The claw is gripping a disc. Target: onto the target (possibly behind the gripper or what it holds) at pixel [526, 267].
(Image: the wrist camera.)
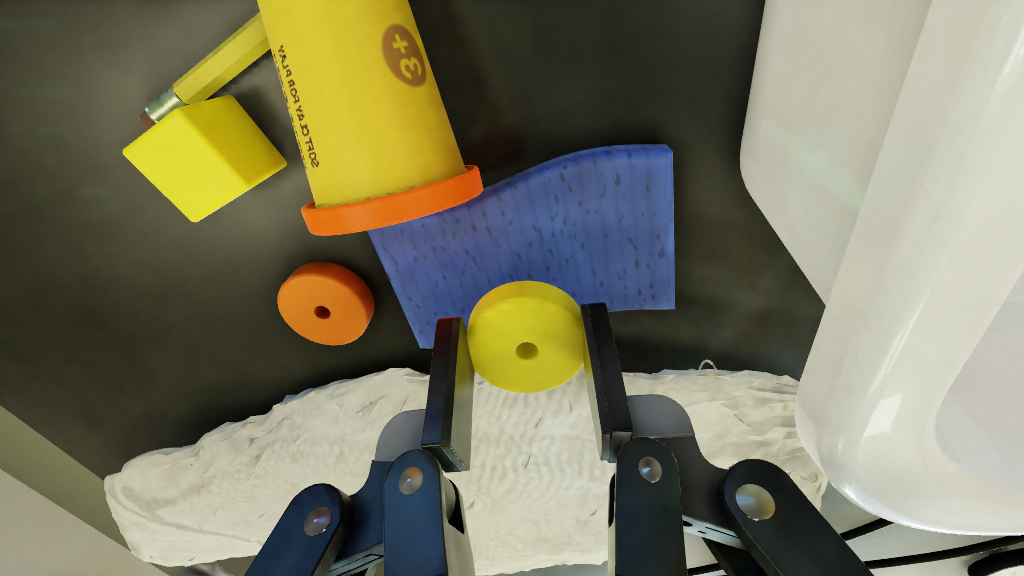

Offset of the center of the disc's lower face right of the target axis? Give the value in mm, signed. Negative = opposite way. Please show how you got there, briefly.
Leading end at x=526, y=328, target at x=526, y=267
Gap along the axis ≈ 29.8 mm
Pushed straight on, it lands at x=527, y=278
Its miss has a component of 0.8 px right
Scale that way ≈ 2.7 px/mm
Offset = 0.8 / 2.7 = 0.3 mm
=> 0.3
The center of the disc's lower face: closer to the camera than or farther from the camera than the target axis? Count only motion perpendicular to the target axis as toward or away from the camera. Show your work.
Leading end at x=526, y=328, target at x=526, y=267
Gap along the axis ≈ 29.8 mm
Pushed straight on, it lands at x=527, y=278
Its miss has a component of 10.7 px farther from the camera
Scale that way ≈ 2.31 px/mm
Offset = 10.7 / 2.31 = 4.6 mm
=> Farther
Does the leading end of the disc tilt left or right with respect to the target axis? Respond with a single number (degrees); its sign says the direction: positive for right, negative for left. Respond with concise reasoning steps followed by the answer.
Leading end at x=526, y=328
10 mm back along its center line: x=526, y=349
If it were straight, that would be at x=526, y=349
The difference has a component of 0.4 px right
At about 3.42 px/mm, that's 0.4 / 3.42 = 0.1 mm
Its back end leans asin(0.1 / 10) = 1° that way, so its leading end points left
=> -1
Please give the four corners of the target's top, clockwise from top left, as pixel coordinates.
x=352, y=220, x=671, y=137, x=683, y=309, x=424, y=358
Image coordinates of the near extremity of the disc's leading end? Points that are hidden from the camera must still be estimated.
x=527, y=278
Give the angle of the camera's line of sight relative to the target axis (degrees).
30
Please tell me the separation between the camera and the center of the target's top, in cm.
15.3 cm
